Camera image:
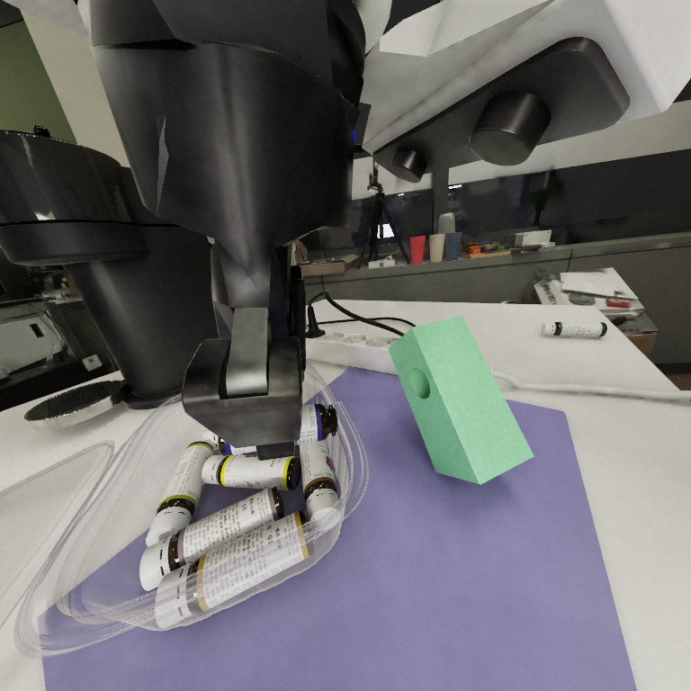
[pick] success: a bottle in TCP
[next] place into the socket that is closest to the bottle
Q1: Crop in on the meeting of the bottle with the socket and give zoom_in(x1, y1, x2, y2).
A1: zoom_in(270, 250, 490, 470)
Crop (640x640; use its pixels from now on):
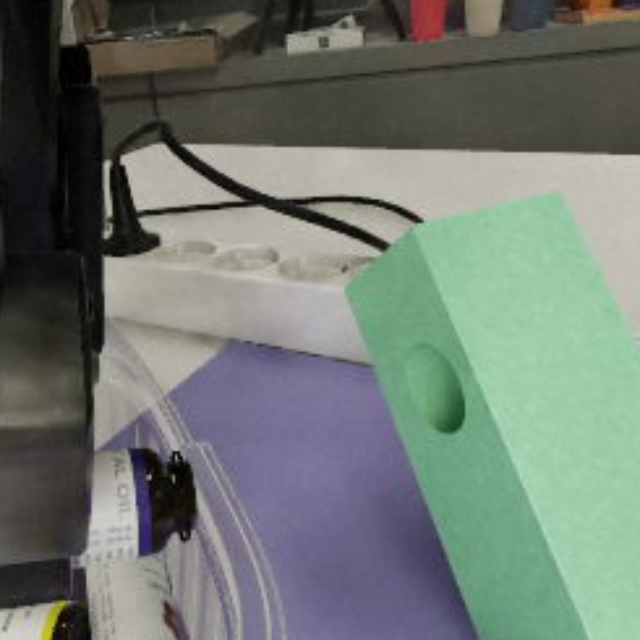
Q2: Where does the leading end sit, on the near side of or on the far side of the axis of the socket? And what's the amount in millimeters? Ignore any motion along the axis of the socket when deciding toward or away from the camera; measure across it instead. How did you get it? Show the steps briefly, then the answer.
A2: Leading end at (190, 494), socket at (433, 388)
Gap along the axis ≈ 71.5 mm
Pushed straight in, it lands at (443, 408)
Its miss has a component of 1.1 px to the near side
Scale that way ≈ 1.99 px/mm
Offset = 1.1 / 1.99 = 0.6 mm
Answer: 0.6 mm to the near side
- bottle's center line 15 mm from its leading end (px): (126, 503)
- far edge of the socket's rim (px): (411, 396)
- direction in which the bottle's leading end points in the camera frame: [0.97, -0.06, 0.24]
